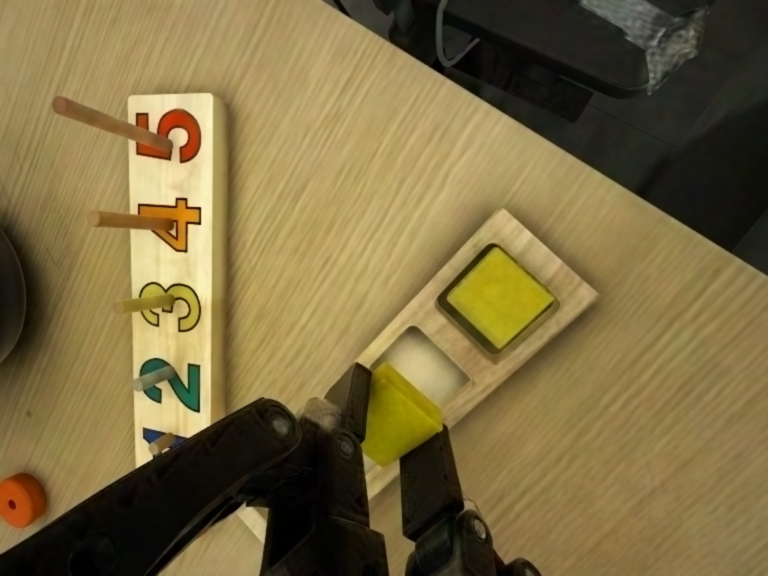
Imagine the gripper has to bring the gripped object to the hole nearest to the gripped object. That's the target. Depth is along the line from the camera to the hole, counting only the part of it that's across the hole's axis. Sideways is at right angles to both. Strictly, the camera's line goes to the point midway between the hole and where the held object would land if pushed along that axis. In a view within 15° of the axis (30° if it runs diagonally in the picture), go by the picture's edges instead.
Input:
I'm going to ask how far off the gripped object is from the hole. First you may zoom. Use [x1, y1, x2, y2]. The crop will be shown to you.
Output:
[270, 240, 540, 510]
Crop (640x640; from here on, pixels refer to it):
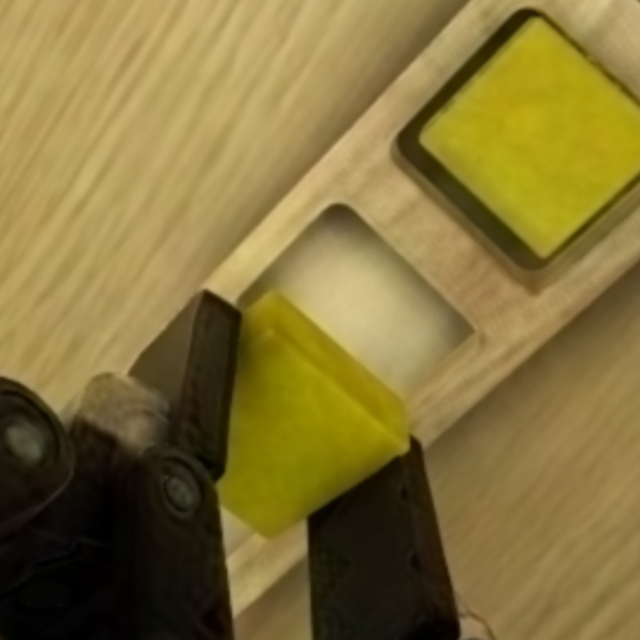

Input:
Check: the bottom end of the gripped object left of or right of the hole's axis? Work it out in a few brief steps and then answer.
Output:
Leading end at [273, 394], hole at [344, 333]
Gap along the axis ≈ 28.7 mm
Pushed straight in, it lands at [308, 332]
Its miss has a component of 32.6 px left
Scale that way ≈ 5.14 px/mm
Offset = 32.6 / 5.14 = 6.3 mm
=> Left

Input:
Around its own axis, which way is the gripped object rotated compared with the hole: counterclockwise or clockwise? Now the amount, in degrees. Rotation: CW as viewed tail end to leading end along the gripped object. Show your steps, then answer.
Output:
Across its leading end, its midline runs from [205, 338] to [337, 448]
Matched to the hole, that would run from [198, 343] to [343, 443]
So it's rolled about 6° clockwise
=> Clockwise, 6°

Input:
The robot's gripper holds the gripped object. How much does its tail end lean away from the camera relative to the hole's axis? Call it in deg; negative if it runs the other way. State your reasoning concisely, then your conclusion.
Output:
Leading end at [273, 394]
10 mm back along its center line: [269, 440]
If it were straight, that would be at [257, 422]
The difference has a component of 12.0 px away from the camera
At about 5.86 px/mm, that's 12.0 / 5.86 = 2.0 mm
Its tail end leans asin(2.0 / 10) = 12° that way, so its leading end points towards the camera
=> 12

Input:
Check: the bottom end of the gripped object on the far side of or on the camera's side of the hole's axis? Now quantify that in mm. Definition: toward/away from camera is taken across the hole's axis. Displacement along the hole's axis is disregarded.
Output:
Far side, 3.6 mm

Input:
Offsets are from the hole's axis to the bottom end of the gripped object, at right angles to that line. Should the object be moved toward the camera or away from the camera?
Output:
toward the camera

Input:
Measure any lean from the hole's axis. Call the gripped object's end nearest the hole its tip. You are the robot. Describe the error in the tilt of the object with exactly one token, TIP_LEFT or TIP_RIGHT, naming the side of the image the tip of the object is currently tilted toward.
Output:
TIP_LEFT

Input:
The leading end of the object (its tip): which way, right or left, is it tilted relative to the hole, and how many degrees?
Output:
Left, 17°
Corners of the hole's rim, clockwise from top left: [338, 194], [489, 342], [350, 466], [210, 324]
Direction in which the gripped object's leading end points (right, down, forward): [0.06, -0.41, 0.91]
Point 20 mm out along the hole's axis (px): [325, 374]
